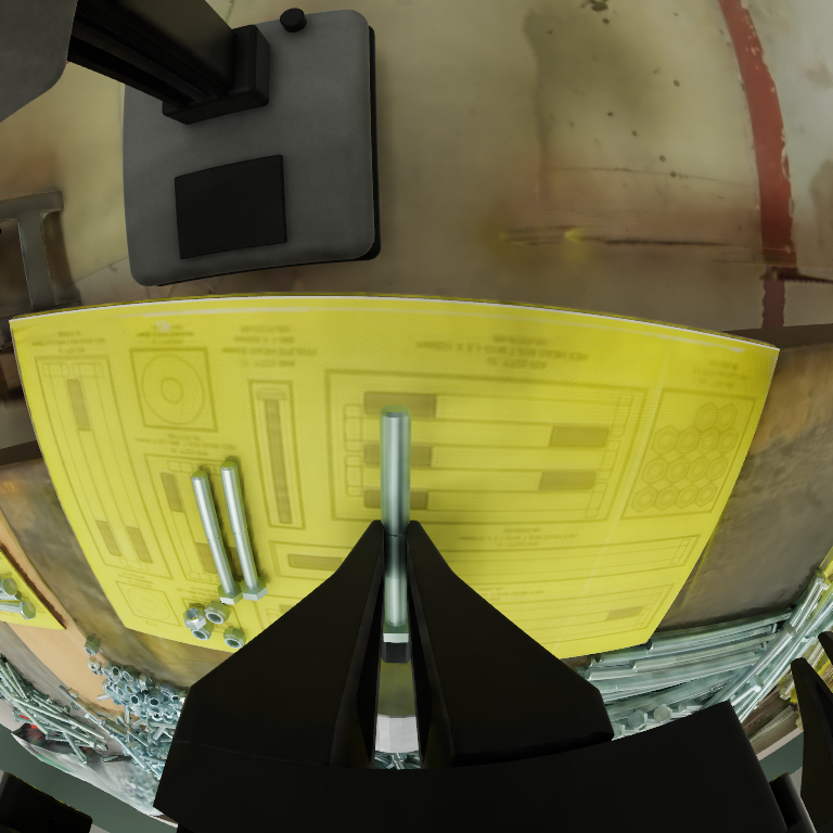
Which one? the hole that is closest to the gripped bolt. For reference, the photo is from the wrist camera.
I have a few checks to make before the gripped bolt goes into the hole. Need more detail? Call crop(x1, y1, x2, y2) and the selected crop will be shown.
crop(240, 520, 500, 780)
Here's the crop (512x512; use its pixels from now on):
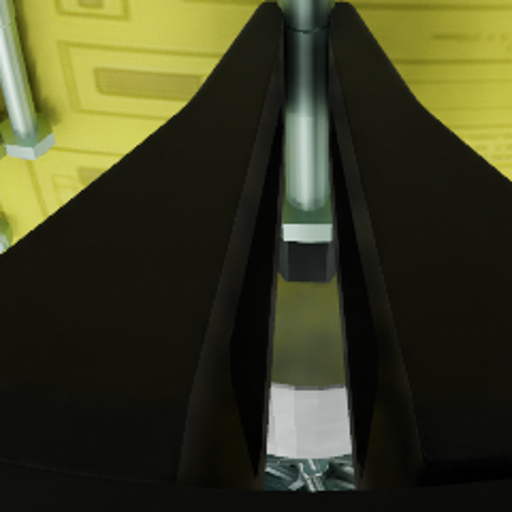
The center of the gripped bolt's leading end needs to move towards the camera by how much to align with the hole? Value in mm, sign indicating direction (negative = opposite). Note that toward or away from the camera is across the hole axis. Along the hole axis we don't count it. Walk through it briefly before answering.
Leading end at (308, 215), hole at (307, 252)
Gap along the axis ≈ 20.0 mm
Pushed straight in, it lands at (307, 275)
Its miss has a component of 23.2 px nearer to the camera
Scale that way ≈ 4.33 px/mm
Offset = 23.2 / 4.33 = 5.4 mm
So: -5.4
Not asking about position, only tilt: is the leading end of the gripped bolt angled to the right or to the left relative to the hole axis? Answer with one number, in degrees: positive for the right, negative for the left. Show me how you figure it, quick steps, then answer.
Leading end at (308, 215)
30 mm back along its center line: (306, 81)
If it were straight, that would be at (310, 93)
The difference has a component of 4.0 px to the left
At about 7.02 px/mm, that's 4.0 / 7.02 = 0.6 mm
Its back end leans asin(0.6 / 30) = 1° that way, so its leading end points to the right
So: +1
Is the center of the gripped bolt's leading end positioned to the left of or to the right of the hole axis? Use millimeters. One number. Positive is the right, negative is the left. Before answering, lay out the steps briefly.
Leading end at (308, 215), hole at (307, 252)
Gap along the axis ≈ 20.0 mm
Pushed straight in, it lands at (307, 275)
Its miss has a component of 0.3 px to the left
Scale that way ≈ 5.41 px/mm
Offset = 0.3 / 5.41 = 0.1 mm
So: -0.1
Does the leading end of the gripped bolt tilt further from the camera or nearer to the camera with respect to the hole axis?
nearer
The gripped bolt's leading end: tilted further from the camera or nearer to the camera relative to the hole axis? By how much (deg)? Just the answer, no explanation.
nearer, 5°
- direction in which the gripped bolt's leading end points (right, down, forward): [-0.02, 0.94, 0.33]
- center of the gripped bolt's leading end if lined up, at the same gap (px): (308, 190)
